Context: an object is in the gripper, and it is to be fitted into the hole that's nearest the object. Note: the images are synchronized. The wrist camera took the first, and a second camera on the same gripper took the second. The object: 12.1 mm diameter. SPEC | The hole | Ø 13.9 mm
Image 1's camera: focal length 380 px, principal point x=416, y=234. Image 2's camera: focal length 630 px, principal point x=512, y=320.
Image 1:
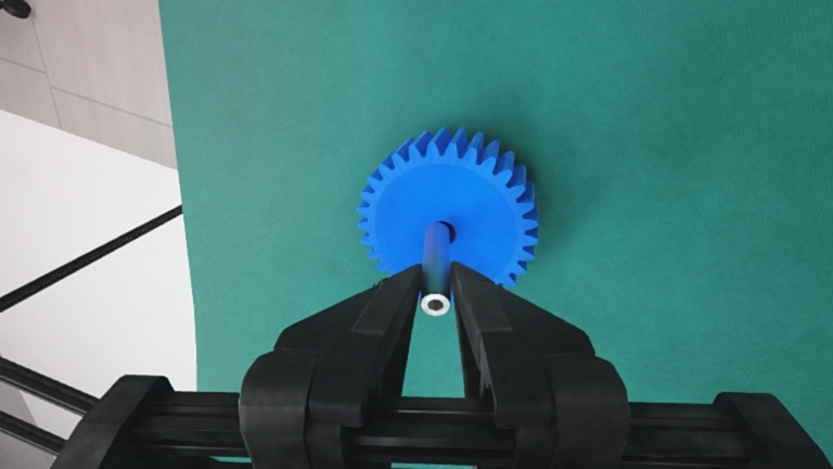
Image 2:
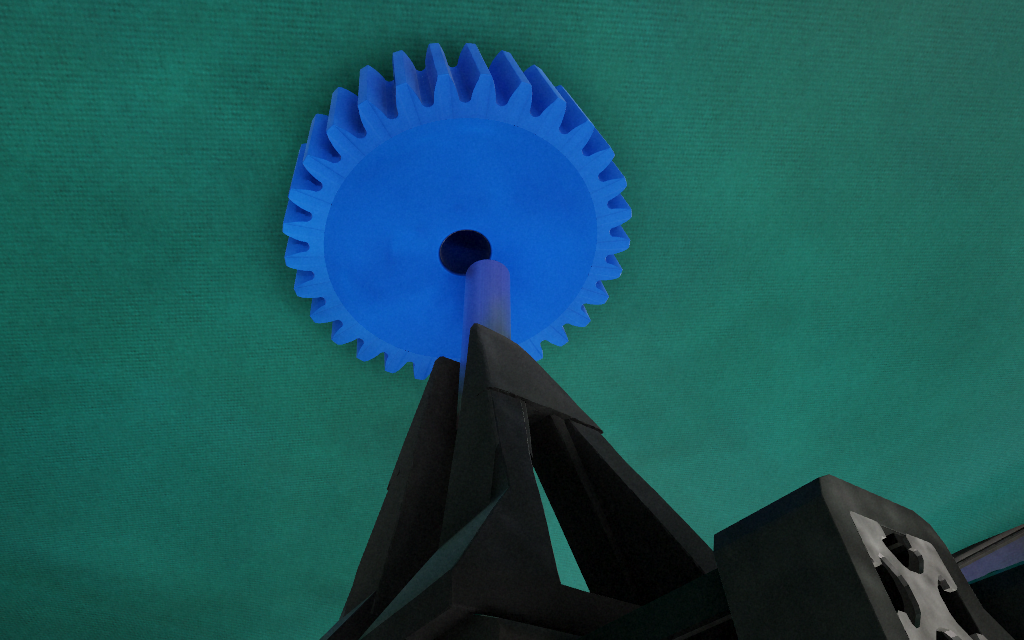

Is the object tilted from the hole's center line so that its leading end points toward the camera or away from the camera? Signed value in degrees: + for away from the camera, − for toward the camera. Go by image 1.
0
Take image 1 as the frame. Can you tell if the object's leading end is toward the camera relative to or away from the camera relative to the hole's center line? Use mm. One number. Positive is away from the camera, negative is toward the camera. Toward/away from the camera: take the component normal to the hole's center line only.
-4.8
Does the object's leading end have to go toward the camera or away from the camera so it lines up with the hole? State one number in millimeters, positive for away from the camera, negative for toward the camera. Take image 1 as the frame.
4.8
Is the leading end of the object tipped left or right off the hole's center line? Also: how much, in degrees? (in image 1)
left, 11°
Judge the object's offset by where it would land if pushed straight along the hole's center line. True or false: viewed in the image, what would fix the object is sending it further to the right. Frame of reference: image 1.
True
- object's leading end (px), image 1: x=437, y=232
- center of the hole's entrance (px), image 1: x=442, y=233
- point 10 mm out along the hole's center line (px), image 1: x=438, y=242
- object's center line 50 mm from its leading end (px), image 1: x=435, y=299
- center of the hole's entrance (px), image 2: x=465, y=253
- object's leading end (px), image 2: x=487, y=275
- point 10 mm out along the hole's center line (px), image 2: x=469, y=272
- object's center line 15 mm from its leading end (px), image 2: x=487, y=313
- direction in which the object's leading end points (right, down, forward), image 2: [-0.01, -0.69, 0.72]
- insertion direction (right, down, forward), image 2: [-0.17, -0.59, 0.79]
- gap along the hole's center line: 9.3 mm
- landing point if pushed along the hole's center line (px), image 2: x=483, y=258
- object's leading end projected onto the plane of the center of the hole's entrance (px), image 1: x=440, y=224
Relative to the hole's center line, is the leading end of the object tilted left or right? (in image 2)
right
